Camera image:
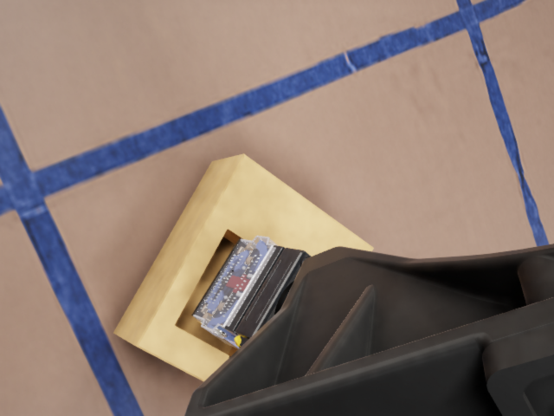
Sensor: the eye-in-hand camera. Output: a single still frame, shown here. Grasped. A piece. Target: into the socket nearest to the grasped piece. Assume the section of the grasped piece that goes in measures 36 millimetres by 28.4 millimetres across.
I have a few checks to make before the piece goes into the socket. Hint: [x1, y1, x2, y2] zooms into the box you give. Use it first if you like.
[150, 170, 380, 400]
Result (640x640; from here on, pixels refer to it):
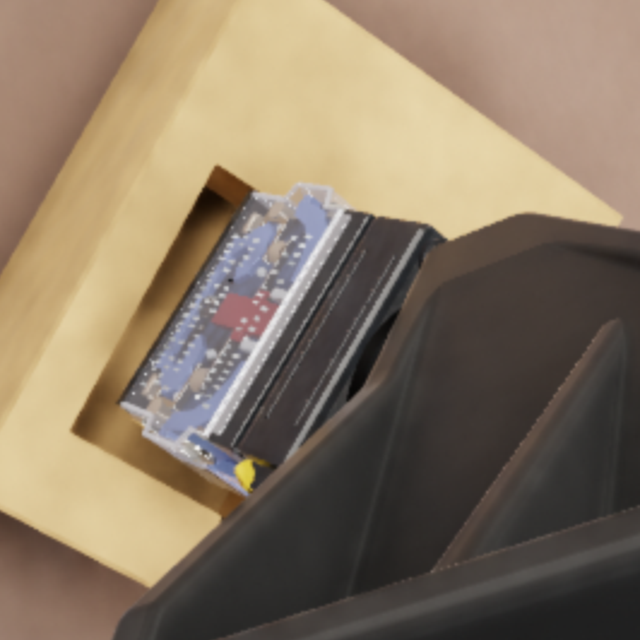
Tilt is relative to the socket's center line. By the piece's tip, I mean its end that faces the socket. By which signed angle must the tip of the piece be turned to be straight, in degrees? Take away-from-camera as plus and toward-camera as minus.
+6.5°
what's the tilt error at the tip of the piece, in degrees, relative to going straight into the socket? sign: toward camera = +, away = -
+6.5°
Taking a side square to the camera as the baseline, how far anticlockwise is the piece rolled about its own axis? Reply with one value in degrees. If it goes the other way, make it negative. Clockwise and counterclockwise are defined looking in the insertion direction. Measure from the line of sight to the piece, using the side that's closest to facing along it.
-16.9
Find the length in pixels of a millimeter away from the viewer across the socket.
6.9
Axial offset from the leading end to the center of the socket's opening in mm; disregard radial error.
6 mm
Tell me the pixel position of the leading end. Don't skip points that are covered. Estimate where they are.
[260, 352]
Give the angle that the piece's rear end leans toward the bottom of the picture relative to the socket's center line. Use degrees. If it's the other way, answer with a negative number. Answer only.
2.2
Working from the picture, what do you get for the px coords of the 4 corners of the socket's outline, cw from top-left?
[216, 163], [394, 280], [263, 539], [68, 431]
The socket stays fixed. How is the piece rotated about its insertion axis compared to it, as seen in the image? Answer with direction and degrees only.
clockwise 3.9 degrees
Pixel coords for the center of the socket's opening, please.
[240, 352]
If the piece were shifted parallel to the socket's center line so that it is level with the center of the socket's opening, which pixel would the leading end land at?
[241, 348]
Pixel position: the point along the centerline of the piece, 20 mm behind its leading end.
[347, 379]
